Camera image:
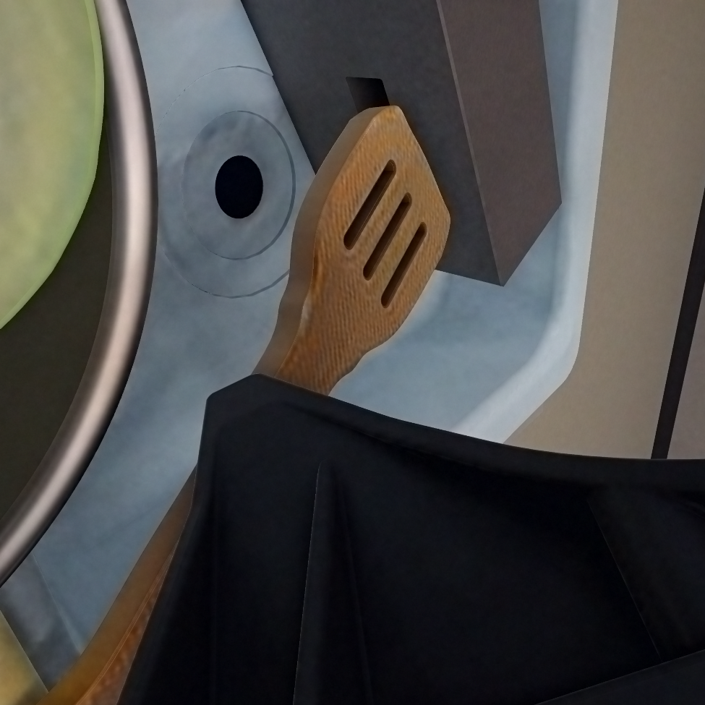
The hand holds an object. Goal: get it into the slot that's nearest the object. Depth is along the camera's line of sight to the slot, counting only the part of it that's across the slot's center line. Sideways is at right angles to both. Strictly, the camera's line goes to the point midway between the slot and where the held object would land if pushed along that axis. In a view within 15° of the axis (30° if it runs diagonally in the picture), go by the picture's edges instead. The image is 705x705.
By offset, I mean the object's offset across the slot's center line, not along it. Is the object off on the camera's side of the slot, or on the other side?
the camera's side
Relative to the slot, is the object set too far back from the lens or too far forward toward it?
Too far forward toward the lens, 23 mm.
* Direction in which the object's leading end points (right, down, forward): [0.42, -0.82, 0.39]
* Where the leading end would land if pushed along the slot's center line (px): (444, 133)
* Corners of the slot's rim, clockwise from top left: (345, 76), (381, 78), (428, 227), (396, 221)
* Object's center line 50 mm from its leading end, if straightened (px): (297, 304)
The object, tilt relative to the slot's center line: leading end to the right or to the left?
Left
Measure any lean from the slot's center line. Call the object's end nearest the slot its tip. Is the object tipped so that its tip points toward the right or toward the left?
Its tip points toward the left.
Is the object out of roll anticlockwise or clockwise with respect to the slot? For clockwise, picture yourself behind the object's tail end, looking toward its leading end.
Anticlockwise
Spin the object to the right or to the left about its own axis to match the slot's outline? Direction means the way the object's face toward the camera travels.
Right
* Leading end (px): (417, 164)
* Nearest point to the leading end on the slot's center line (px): (364, 186)
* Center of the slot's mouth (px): (389, 158)
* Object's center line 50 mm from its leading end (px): (327, 322)
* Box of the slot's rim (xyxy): [345, 76, 428, 227]
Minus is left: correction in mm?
-7 mm
